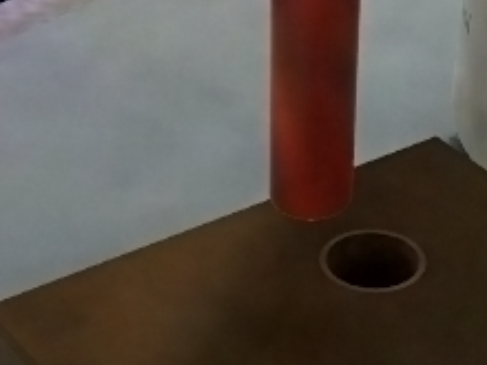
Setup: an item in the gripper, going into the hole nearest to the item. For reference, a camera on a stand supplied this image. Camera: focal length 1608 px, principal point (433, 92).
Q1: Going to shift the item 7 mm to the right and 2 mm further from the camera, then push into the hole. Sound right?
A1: Yes. It's already straight, so go ahead.
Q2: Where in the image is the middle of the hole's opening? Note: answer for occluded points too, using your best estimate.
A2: (372, 259)
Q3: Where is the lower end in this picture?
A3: (310, 197)
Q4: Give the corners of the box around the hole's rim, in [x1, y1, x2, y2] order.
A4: [325, 233, 419, 288]
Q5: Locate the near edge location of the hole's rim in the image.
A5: (372, 288)
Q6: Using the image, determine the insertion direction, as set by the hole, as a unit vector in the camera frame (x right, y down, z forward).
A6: [-0.06, 0.87, 0.50]
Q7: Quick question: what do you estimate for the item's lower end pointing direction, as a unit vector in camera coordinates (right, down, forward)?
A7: [-0.06, 0.85, 0.52]
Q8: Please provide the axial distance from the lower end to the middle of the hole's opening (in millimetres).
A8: 9
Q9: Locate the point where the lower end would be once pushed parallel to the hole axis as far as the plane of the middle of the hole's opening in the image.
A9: (308, 266)
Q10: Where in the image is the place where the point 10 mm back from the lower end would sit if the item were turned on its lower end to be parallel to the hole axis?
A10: (313, 114)
